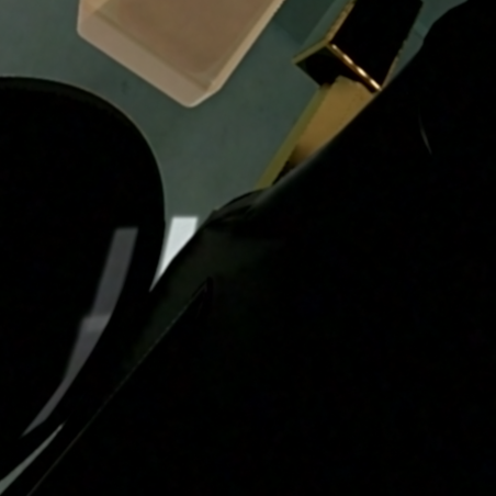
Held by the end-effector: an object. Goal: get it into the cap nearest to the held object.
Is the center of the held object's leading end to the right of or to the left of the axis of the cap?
right
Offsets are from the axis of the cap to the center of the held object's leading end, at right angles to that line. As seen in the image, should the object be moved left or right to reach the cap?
Left
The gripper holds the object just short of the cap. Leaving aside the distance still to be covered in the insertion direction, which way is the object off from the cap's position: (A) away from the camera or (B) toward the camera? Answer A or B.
B
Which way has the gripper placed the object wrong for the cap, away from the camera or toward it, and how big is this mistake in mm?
Toward the camera, 4 mm.
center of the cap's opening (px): (333, 77)
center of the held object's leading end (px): (350, 97)
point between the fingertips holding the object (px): (291, 248)
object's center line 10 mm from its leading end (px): (333, 128)
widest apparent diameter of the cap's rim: 65 px
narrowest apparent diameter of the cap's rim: 31 px
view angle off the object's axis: 62°
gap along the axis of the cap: 4 mm
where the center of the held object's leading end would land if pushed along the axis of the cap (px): (357, 84)
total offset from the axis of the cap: 8 mm
